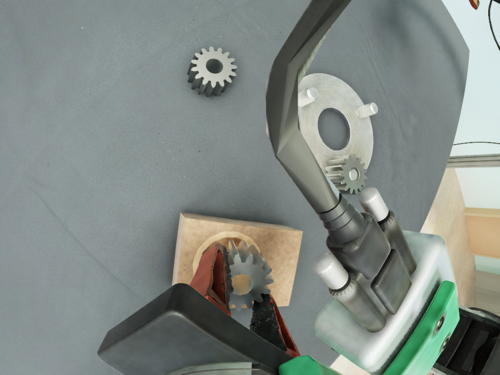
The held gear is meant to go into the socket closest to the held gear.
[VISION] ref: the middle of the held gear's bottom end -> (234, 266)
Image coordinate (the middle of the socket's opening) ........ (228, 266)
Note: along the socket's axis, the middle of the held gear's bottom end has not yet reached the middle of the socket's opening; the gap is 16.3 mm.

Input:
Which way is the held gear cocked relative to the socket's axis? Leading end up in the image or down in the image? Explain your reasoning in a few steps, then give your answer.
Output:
Leading end at (234, 266)
20 mm back along its center line: (239, 280)
If it were straight, that would be at (244, 276)
The difference has a component of 4.3 px down in the image
At about 1.43 px/mm, that's 4.3 / 1.43 = 3.0 mm
Its rear end leans asin(3.0 / 20) = 9° that way, so its leading end points up in the image
Final answer: up
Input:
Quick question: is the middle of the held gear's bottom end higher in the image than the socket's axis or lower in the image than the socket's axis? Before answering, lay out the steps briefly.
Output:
Leading end at (234, 266), socket at (228, 266)
Gap along the axis ≈ 16.3 mm
Pushed straight in, it lands at (228, 260)
Its miss has a component of 6.4 px up in the image
Scale that way ≈ 1.2 px/mm
Offset = 6.4 / 1.2 = 5.3 mm
Final answer: higher
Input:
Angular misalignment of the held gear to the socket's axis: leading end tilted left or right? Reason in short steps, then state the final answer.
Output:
Leading end at (234, 266)
20 mm back along its center line: (239, 280)
If it were straight, that would be at (244, 276)
The difference has a component of 4.5 px left
At about 1.49 px/mm, that's 4.5 / 1.49 = 3.0 mm
Its rear end leans asin(3.0 / 20) = 9° that way, so its leading end points right
Final answer: right
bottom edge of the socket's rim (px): (229, 294)
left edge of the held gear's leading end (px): (204, 267)
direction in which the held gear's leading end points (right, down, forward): [-0.21, -0.15, 0.97]
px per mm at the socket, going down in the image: 1.2
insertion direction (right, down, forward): [-0.36, 0.00, 0.93]
